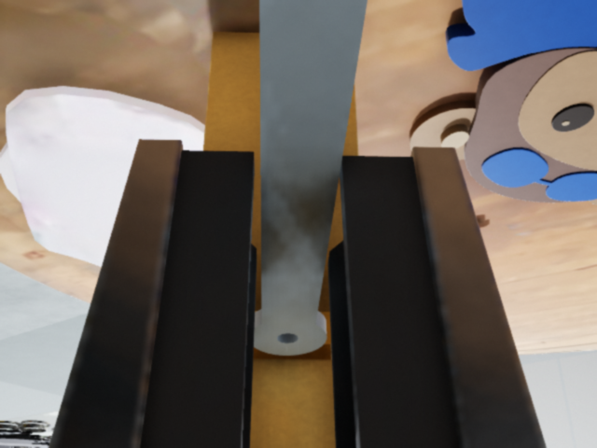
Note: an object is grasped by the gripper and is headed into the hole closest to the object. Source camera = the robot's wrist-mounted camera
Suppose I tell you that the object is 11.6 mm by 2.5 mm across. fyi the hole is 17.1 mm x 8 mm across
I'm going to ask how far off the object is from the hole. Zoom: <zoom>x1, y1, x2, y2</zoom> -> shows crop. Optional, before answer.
<zoom>140, 168, 420, 448</zoom>
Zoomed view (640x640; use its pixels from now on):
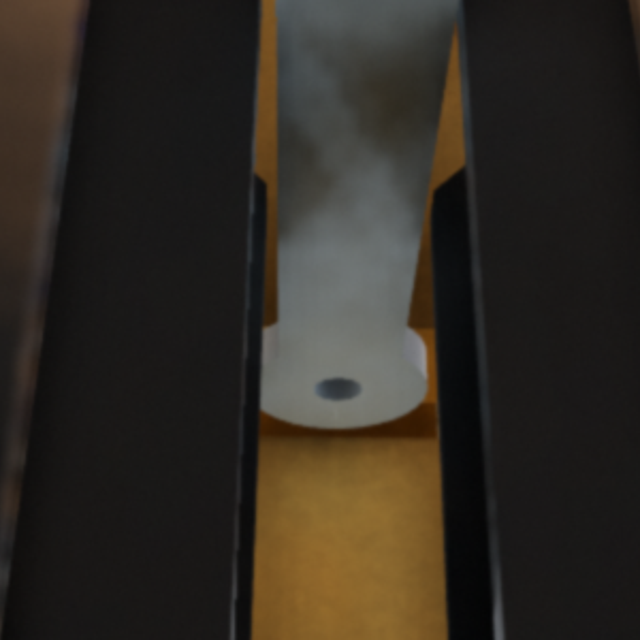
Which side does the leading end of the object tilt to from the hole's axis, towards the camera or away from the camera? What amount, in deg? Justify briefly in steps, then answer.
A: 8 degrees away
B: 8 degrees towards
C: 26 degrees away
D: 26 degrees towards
If it were straight, the object would be seen about 18° from end-on
It's seen about 26° from end-on
Its tail end leans 26 - 18 = 8° away from the camera, so its leading end points towards the camera
So: B
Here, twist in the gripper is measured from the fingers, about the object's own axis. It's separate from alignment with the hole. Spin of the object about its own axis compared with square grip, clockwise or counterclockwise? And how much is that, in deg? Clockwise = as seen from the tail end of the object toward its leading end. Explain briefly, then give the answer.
Across its leading end, its midline runs from [277, 411] to [391, 412]
Square in the fingers, that would run from [277, 410] to [391, 412]
So it's rolled about 0°
So: 0 degrees
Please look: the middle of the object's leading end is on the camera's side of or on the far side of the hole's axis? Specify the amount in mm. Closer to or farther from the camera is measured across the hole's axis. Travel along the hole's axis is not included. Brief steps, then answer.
Leading end at [334, 411], hole at [335, 381]
Gap along the axis ≈ 2.3 mm
Pushed straight in, it lands at [334, 421]
Its miss has a component of 40.4 px towards the camera
Scale that way ≈ 13.85 px/mm
Offset = 40.4 / 13.85 = 2.9 mm
So: 2.9 mm to the camera's side
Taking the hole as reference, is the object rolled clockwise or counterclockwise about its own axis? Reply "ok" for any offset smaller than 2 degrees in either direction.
ok
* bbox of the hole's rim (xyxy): [210, 326, 458, 438]
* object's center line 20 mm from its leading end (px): [346, 256]
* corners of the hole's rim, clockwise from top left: [216, 326], [455, 329], [458, 438], [210, 435]
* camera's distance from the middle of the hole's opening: 10.7 cm
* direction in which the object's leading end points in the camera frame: [-0.05, 0.60, 0.80]
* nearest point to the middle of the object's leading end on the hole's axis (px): [336, 370]
